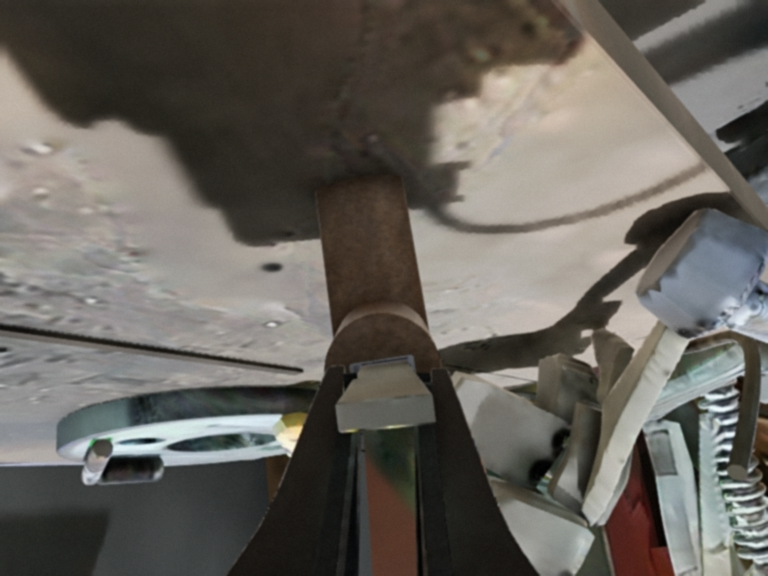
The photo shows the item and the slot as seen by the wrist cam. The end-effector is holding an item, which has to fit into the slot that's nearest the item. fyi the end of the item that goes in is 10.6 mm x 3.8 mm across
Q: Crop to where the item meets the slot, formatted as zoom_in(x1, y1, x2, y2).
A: zoom_in(330, 320, 460, 450)
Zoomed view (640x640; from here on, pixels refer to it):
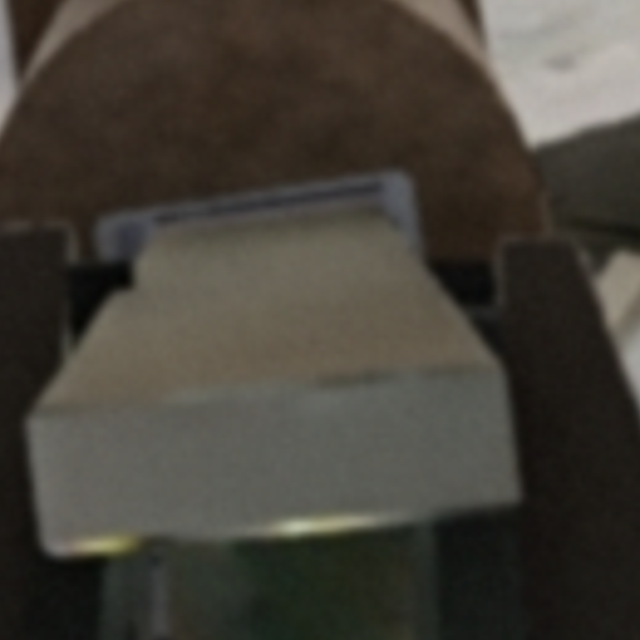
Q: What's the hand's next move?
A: Tilt the item's tail end 6 deg down in the image, pivoting on its leading end. Then push it straight in.
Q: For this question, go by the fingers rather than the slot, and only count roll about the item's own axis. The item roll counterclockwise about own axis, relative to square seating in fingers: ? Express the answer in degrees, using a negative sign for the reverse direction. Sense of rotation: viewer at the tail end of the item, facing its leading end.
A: 7
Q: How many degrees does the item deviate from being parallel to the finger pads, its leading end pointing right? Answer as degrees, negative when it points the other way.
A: -1
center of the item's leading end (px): [271, 264]
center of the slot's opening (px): [260, 257]
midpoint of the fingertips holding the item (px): [279, 331]
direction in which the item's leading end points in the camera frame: [0.00, 0.03, 1.00]
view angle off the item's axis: 5 deg
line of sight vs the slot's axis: 11 deg
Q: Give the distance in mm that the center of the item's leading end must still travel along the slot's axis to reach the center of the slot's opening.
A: Hard to tell from nearly end-on: about 0 to 10 mm. A side view would settle it.
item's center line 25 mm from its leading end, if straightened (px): [273, 413]
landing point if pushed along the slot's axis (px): [271, 249]
